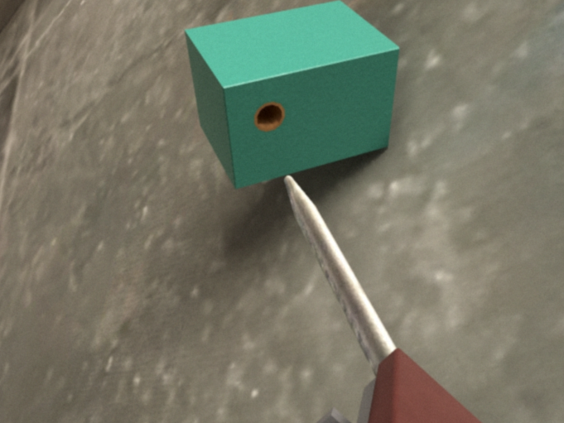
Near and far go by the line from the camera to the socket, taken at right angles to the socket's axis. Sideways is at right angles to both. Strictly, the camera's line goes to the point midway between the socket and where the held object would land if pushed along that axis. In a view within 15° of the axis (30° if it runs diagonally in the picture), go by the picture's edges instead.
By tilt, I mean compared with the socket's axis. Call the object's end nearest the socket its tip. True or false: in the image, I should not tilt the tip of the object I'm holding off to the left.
False
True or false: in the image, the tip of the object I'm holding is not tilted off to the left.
True
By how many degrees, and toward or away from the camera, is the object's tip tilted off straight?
8 degrees, away from the camera.
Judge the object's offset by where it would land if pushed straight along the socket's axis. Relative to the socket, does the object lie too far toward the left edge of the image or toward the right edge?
It lies too far toward the left edge.
